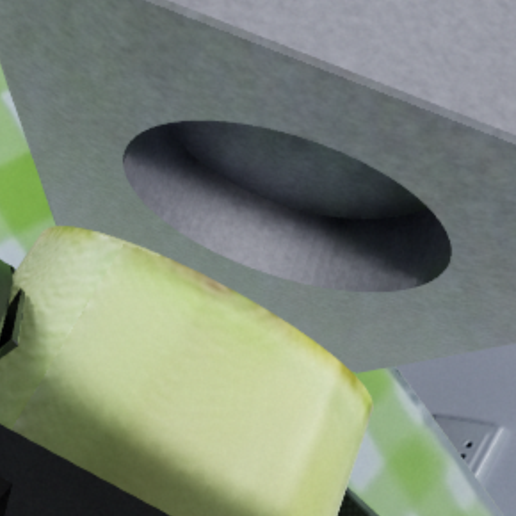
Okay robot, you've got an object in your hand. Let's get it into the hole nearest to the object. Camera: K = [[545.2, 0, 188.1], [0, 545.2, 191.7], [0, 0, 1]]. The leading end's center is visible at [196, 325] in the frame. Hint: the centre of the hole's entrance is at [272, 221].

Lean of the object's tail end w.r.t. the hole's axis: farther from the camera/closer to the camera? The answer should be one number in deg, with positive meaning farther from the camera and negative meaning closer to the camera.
-1
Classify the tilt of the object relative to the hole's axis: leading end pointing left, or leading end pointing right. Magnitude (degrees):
right, 6°
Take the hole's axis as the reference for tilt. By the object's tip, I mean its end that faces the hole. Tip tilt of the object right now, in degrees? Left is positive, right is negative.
-6°
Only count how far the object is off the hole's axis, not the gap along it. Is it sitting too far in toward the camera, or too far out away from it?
Too far in toward the camera
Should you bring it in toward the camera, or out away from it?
Out away from it
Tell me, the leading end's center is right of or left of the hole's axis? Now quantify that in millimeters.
left, 9.1 mm
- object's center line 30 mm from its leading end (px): [132, 451]
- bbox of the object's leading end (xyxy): [42, 224, 374, 414]
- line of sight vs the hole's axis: 67°
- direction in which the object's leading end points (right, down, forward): [0.46, -0.80, 0.39]
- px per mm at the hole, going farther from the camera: 1.5
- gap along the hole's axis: 33.5 mm
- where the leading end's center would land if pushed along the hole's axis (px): [242, 203]
